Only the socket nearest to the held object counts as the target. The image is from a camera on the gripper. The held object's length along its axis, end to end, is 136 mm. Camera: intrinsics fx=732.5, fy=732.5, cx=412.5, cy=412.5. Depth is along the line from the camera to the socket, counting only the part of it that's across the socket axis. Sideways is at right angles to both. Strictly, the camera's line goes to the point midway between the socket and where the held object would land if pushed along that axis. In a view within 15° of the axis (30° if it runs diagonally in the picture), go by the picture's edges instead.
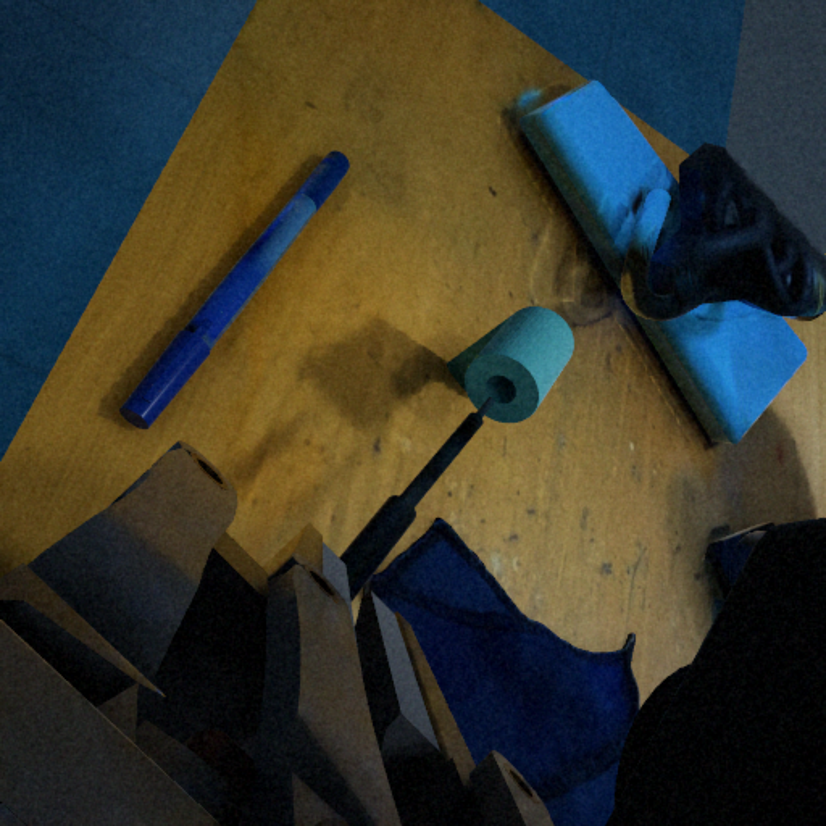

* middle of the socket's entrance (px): (500, 389)
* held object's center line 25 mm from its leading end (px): (447, 455)
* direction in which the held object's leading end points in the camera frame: [0.53, -0.58, 0.62]
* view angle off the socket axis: 37.2°
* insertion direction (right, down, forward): [0.46, -0.51, 0.73]
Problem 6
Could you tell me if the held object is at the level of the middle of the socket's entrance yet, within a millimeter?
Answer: no
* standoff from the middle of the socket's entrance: 6.5 mm
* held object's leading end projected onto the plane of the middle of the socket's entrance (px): (499, 389)
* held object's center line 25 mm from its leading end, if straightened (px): (454, 448)
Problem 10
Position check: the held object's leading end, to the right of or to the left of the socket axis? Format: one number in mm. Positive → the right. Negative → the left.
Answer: -0.3
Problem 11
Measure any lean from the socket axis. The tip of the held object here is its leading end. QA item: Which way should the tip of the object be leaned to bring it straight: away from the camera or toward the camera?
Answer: The tip should be leaned 8.7° away from the camera.
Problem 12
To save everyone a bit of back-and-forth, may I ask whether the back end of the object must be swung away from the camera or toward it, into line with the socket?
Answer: Toward
